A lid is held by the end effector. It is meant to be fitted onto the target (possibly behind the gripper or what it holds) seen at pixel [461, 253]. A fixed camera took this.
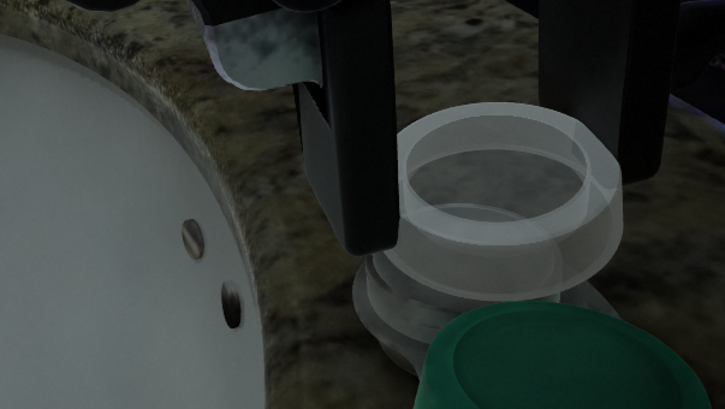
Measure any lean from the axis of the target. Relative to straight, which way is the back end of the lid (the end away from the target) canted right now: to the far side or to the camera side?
Camera side
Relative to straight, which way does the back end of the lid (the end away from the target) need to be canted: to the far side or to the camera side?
Far side
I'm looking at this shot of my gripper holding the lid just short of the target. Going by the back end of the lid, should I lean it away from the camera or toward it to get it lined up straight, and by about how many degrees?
Away from the camera, 7°
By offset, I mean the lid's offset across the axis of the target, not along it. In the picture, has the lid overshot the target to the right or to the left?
It has overshot to the right.
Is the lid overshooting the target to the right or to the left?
right
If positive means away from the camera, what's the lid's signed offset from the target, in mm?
-3.4 mm
